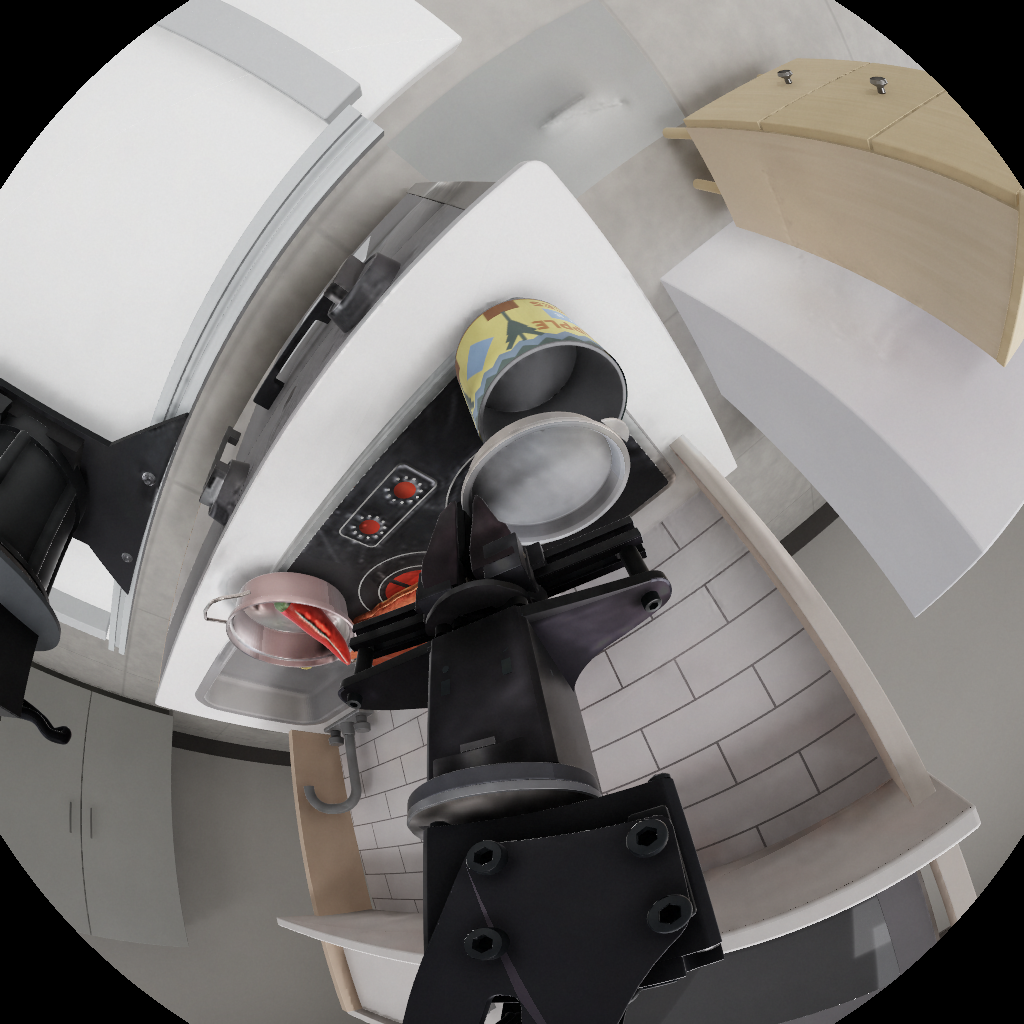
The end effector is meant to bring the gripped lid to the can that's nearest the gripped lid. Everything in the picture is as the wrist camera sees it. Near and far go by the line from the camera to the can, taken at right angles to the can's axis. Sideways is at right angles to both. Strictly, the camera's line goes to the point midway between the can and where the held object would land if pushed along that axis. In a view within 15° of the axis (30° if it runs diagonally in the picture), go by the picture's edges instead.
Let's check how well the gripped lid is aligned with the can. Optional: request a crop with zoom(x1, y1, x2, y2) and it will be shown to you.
zoom(320, 270, 690, 640)
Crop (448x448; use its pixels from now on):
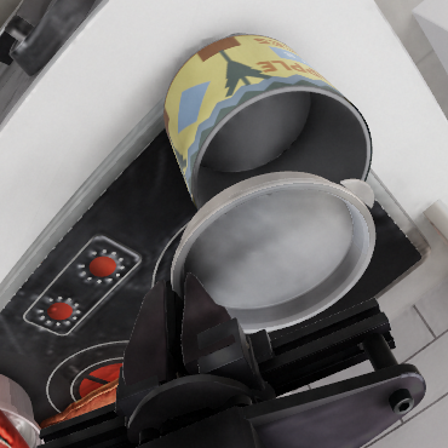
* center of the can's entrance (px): (286, 174)
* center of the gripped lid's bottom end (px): (269, 246)
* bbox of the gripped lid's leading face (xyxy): [177, 170, 354, 305]
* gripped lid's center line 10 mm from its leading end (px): (278, 269)
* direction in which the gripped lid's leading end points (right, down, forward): [-0.23, -0.74, 0.63]
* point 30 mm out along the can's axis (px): (323, 231)
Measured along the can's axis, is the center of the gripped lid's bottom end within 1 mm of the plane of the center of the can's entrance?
no
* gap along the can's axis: 16.2 mm
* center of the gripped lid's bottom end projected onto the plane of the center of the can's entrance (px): (253, 215)
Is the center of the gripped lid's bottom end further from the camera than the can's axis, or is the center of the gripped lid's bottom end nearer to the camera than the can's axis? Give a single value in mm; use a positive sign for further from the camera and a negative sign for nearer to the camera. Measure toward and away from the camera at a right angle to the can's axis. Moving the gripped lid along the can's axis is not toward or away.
+8.5
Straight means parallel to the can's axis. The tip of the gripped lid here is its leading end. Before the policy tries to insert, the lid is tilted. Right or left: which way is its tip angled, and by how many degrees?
Right, 3 degrees
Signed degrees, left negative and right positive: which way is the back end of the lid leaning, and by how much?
-3°
